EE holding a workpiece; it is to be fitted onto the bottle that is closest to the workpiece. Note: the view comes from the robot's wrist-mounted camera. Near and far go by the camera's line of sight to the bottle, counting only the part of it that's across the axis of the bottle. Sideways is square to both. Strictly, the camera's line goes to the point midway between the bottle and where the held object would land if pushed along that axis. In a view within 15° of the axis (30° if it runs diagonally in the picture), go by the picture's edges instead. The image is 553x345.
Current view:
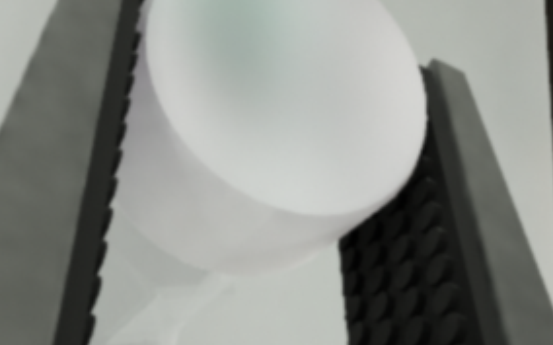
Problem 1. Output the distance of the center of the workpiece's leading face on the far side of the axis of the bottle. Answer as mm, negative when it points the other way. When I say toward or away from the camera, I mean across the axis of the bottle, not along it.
+1.7

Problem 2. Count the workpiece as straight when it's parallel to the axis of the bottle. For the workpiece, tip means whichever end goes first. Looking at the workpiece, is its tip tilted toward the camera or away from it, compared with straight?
away
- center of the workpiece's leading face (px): (222, 146)
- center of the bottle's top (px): (171, 197)
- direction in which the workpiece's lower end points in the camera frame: [-0.41, 0.42, 0.81]
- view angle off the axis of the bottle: 40°
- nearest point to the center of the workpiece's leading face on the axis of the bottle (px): (214, 154)
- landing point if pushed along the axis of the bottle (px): (179, 189)
